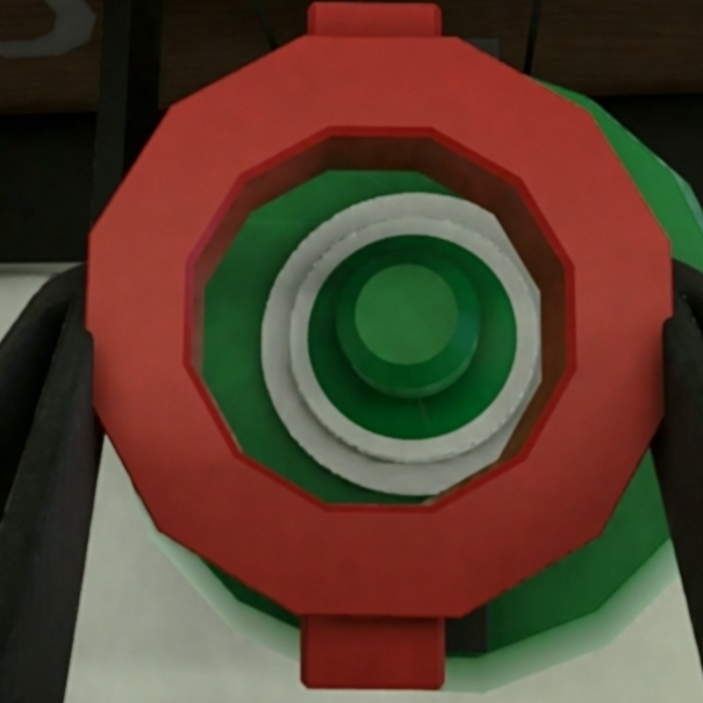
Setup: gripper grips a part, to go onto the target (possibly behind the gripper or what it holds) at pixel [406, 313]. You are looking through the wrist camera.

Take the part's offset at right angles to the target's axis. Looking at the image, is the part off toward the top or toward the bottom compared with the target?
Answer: It's off toward the bottom of the image.

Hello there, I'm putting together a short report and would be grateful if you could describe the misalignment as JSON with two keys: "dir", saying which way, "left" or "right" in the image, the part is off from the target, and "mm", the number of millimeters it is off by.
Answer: {"dir": "left", "mm": 3.3}

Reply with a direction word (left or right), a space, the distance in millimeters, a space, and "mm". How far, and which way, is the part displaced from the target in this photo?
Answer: left 3.3 mm

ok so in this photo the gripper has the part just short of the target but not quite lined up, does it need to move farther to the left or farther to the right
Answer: farther to the right

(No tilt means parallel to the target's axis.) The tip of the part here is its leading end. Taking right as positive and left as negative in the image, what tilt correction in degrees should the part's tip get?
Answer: 8°
